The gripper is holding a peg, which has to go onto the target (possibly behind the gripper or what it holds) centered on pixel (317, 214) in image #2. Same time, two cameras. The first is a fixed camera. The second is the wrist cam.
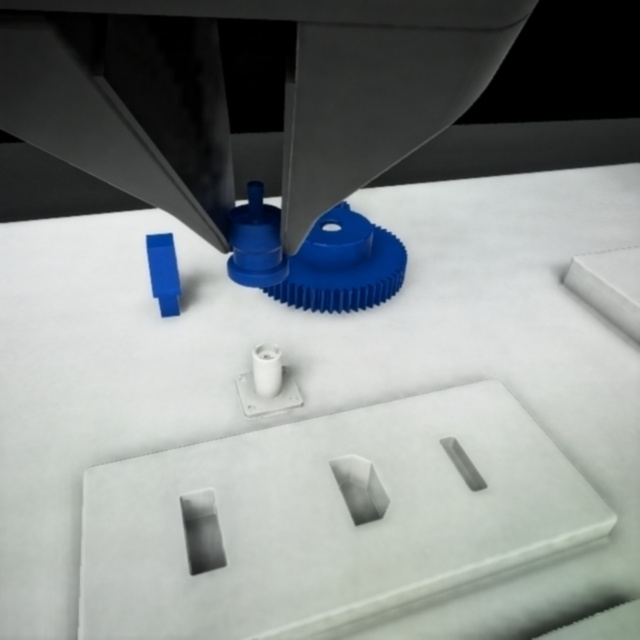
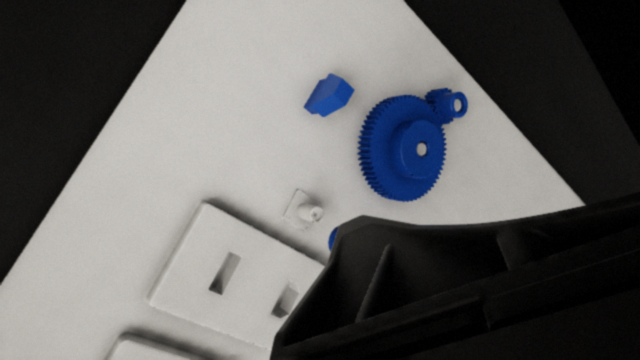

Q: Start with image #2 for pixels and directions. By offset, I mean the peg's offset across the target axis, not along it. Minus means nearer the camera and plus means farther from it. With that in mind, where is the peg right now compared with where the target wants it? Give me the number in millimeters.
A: -5.5 mm

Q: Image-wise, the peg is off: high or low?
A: Low
